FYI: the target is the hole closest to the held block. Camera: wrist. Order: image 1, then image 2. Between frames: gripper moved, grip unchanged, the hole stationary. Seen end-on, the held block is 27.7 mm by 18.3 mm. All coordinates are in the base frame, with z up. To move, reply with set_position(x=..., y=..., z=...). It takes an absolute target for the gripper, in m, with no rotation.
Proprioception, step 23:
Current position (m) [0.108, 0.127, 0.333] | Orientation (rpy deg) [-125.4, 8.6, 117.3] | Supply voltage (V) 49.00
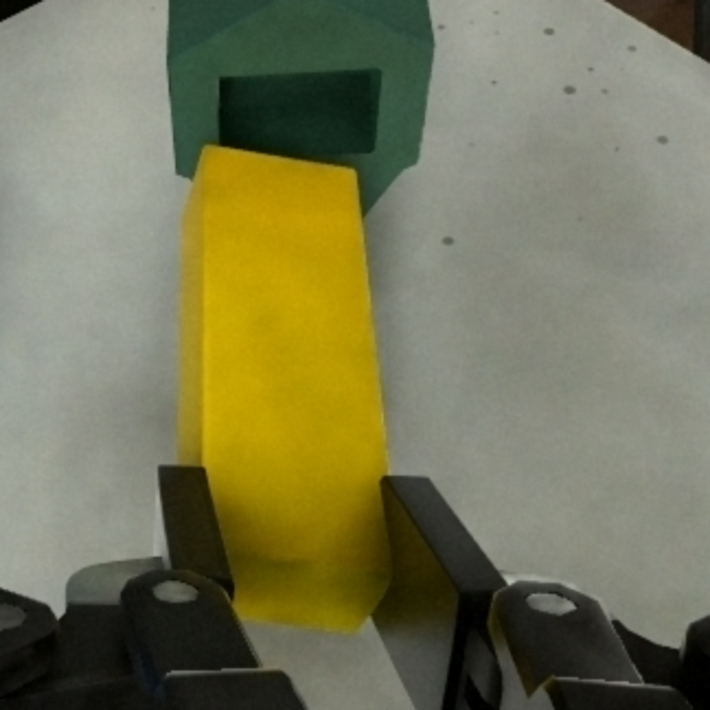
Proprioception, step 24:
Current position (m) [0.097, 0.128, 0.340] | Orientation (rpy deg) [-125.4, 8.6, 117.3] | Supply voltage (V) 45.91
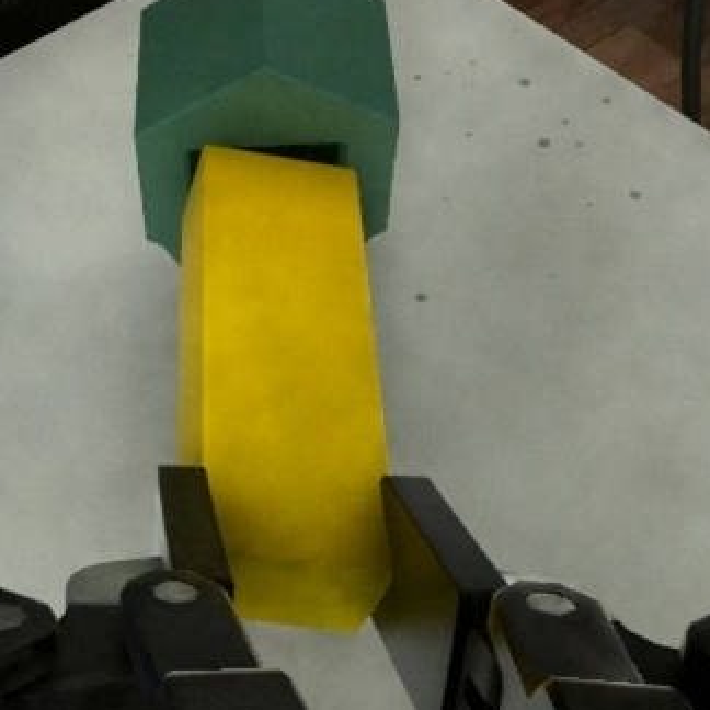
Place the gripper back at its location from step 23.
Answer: set_position(x=0.108, y=0.127, z=0.333)
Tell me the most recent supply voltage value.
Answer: 45.91 V
